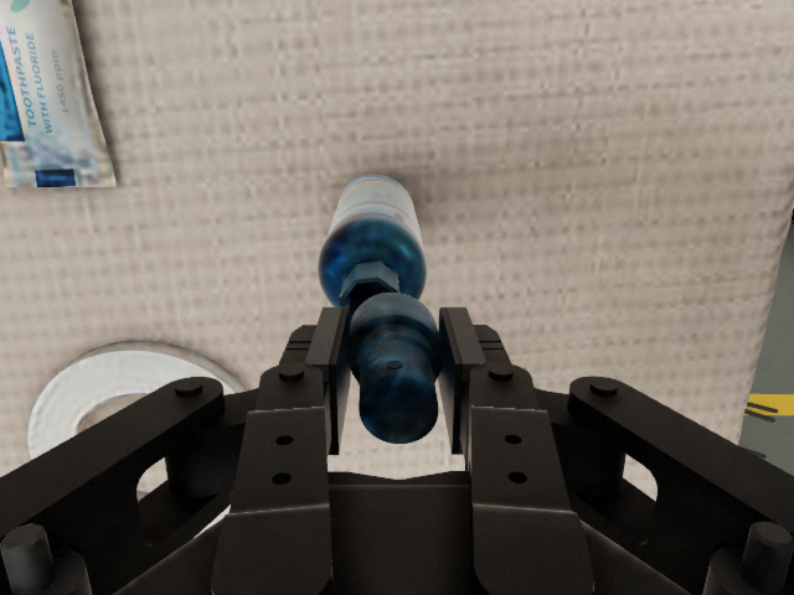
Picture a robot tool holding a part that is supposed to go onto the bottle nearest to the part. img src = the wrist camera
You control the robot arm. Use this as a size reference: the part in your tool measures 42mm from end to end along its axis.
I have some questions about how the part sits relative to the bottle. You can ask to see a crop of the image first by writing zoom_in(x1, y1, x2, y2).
zoom_in(310, 250, 510, 450)
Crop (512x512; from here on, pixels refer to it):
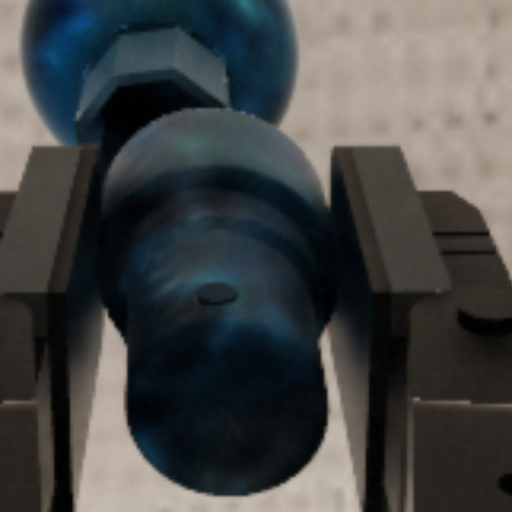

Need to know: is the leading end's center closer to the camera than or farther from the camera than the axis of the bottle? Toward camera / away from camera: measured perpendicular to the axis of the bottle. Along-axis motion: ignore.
Farther

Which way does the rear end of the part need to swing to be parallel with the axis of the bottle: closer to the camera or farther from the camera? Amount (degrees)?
Closer, 1 deg

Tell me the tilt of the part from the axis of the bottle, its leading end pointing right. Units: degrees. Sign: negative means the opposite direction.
0

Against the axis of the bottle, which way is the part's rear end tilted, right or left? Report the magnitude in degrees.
0 deg
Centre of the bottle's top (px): (154, 144)
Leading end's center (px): (214, 208)
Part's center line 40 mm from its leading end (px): (214, 400)
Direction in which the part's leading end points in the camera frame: [-0.01, -0.35, 0.93]
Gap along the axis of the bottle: 14.1 mm
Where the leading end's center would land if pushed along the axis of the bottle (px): (213, 161)
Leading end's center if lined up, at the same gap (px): (150, 190)
